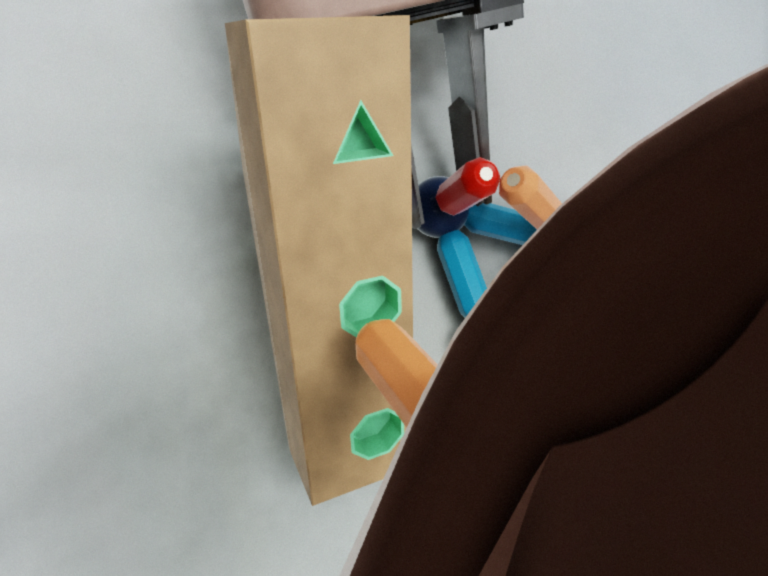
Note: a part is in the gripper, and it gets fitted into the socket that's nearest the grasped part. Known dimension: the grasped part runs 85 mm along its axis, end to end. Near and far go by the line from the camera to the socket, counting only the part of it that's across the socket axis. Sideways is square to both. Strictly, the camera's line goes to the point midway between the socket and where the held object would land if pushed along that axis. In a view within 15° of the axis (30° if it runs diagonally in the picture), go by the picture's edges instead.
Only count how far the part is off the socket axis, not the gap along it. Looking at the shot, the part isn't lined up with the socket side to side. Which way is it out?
Left
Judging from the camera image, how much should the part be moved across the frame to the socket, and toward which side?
5.9 mm toward the right
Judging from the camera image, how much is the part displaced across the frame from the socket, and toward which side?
5.9 mm toward the left
